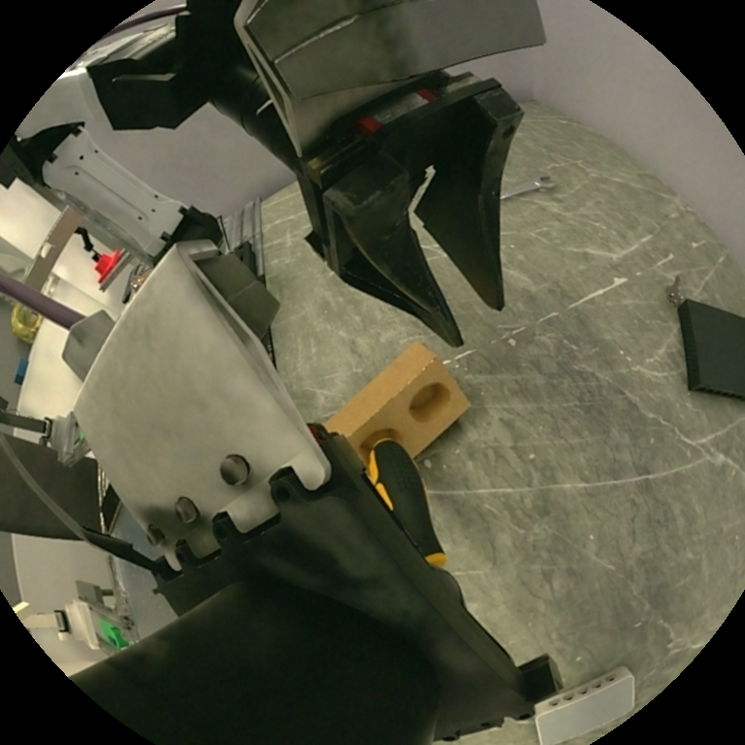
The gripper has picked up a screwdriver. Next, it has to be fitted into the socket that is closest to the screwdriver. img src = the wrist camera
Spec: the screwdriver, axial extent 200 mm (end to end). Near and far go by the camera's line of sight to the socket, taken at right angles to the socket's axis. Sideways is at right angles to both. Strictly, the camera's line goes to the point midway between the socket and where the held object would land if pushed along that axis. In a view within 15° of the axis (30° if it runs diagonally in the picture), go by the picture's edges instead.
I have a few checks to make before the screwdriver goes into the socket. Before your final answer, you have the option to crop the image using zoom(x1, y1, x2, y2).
zoom(340, 390, 550, 600)
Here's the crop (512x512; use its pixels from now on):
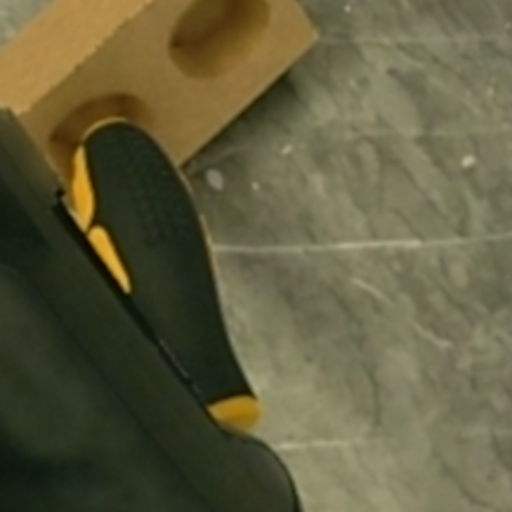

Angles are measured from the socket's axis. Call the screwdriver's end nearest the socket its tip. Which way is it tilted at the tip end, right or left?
right

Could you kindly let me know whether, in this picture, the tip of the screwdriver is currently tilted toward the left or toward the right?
The tip is tilted toward the right.

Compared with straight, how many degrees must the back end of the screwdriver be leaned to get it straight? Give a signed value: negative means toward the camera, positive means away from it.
-3°

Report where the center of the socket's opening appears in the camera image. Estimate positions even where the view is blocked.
(101, 138)

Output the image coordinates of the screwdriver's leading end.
(107, 137)

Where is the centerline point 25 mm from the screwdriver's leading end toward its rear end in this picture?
(130, 195)

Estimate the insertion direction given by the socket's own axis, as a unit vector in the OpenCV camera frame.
[-0.34, -0.38, 0.86]

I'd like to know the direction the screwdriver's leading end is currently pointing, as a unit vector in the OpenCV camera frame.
[-0.23, -0.49, 0.84]

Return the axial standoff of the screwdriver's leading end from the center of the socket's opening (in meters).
0.0031

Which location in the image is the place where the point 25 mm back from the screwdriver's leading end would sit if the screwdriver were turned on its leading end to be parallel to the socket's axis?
(139, 187)

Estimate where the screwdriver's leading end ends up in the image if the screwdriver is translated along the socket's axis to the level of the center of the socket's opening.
(103, 131)
